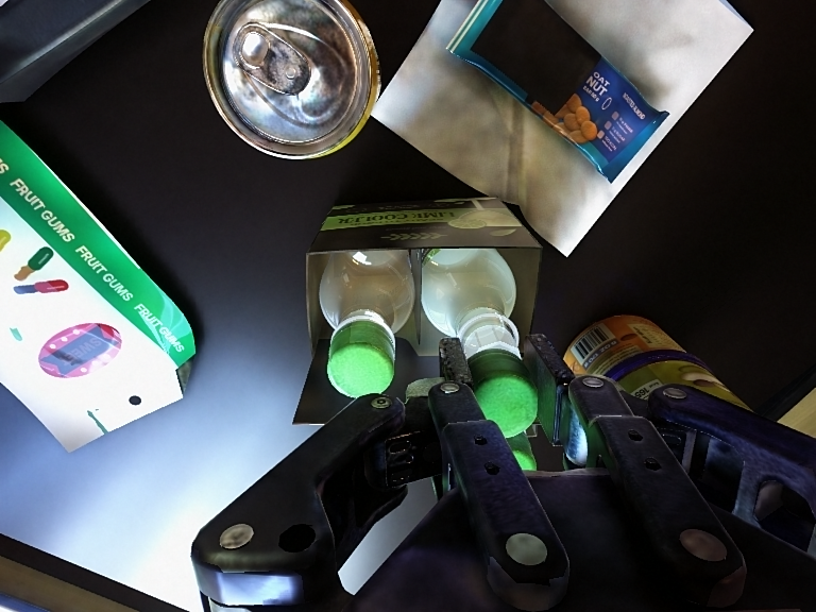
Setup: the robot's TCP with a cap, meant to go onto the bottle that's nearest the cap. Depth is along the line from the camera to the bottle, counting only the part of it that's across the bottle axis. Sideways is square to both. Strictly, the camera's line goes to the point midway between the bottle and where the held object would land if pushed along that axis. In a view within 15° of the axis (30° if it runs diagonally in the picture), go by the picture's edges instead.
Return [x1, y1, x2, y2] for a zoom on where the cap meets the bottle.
[400, 310, 520, 430]
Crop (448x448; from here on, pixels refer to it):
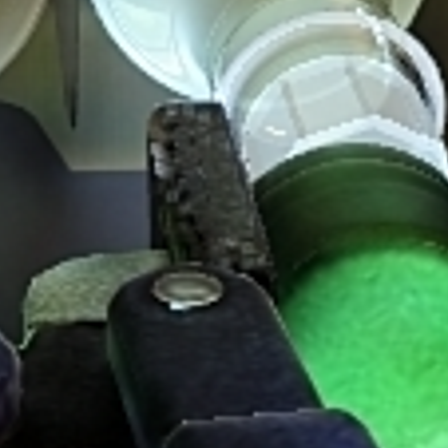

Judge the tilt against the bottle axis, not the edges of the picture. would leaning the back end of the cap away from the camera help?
yes

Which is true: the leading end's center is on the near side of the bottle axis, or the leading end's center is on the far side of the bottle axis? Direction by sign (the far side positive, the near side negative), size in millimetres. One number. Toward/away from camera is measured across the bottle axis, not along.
-2.6

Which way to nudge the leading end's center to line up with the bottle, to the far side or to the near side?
Far side

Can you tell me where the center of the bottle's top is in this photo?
(360, 203)

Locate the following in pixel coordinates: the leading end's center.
(347, 266)

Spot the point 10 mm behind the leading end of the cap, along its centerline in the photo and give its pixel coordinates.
(366, 317)

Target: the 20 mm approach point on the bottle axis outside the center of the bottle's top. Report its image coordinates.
(405, 318)

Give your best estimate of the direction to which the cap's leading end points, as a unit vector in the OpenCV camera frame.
[-0.01, -0.31, 0.95]

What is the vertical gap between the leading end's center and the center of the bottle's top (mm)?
13.0 mm

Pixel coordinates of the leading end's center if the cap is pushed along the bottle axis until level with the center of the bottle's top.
(321, 194)
